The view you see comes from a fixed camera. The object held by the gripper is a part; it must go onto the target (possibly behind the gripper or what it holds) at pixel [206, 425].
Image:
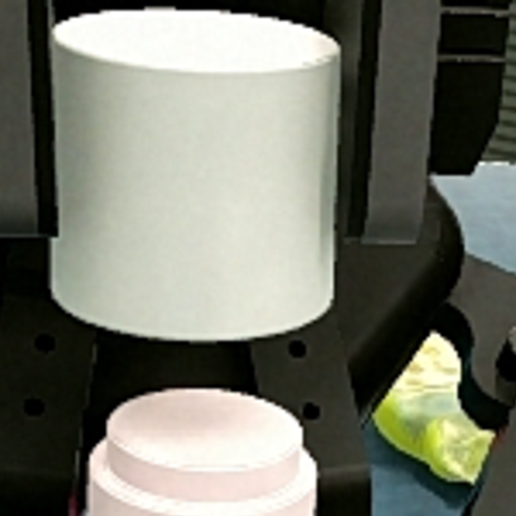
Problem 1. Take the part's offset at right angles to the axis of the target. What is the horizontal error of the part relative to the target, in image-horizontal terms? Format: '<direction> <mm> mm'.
left 1.7 mm
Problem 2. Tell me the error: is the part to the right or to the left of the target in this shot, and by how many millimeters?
To the left, 1.7 millimeters
